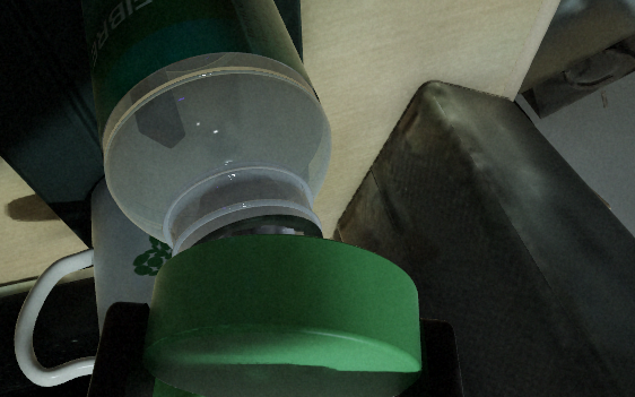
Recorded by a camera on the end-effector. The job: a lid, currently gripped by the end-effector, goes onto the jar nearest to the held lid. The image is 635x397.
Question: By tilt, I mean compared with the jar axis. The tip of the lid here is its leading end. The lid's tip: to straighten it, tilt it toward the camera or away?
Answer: Toward, by 3°.
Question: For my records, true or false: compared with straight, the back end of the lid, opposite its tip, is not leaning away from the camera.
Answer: True
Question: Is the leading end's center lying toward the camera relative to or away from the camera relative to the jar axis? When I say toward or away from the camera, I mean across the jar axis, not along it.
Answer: Toward
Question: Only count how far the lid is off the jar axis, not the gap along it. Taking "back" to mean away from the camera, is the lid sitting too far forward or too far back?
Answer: too far forward
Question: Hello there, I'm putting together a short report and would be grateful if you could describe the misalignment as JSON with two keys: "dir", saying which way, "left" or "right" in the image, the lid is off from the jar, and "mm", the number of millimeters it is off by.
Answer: {"dir": "right", "mm": 5}
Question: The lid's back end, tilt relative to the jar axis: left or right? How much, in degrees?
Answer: Left, 20°
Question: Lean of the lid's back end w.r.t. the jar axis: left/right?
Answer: Left
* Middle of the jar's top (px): [253, 262]
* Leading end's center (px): [285, 302]
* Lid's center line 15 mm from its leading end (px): [282, 364]
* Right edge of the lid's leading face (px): [416, 302]
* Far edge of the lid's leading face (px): [295, 344]
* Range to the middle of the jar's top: 15.1 cm
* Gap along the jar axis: 30 mm
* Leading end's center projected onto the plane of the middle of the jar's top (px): [253, 202]
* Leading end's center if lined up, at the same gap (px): [279, 347]
